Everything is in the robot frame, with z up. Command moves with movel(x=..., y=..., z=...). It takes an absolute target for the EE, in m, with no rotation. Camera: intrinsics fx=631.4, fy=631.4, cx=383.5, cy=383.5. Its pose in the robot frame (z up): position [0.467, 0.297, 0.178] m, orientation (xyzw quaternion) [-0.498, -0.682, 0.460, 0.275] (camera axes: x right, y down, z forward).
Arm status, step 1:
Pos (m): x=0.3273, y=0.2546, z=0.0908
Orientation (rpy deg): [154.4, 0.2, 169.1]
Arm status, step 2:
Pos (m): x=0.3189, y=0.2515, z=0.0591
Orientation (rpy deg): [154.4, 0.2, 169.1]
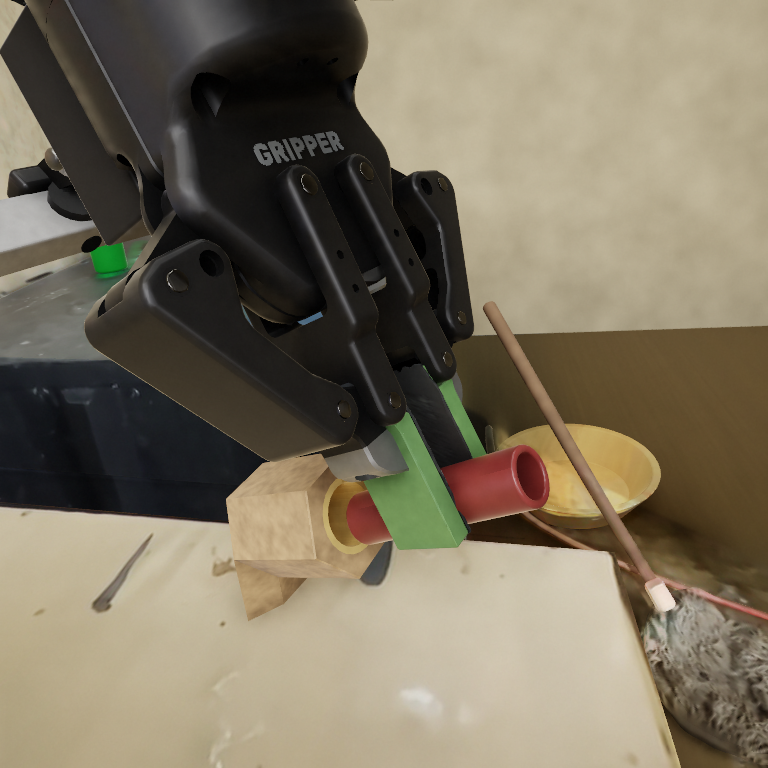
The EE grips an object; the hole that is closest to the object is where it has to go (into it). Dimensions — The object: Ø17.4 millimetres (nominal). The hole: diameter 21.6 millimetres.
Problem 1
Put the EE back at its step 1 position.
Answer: movel(x=0.3273, y=0.2546, z=0.0908)

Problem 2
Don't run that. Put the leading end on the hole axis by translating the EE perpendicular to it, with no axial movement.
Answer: movel(x=0.3183, y=0.2509, z=0.0608)
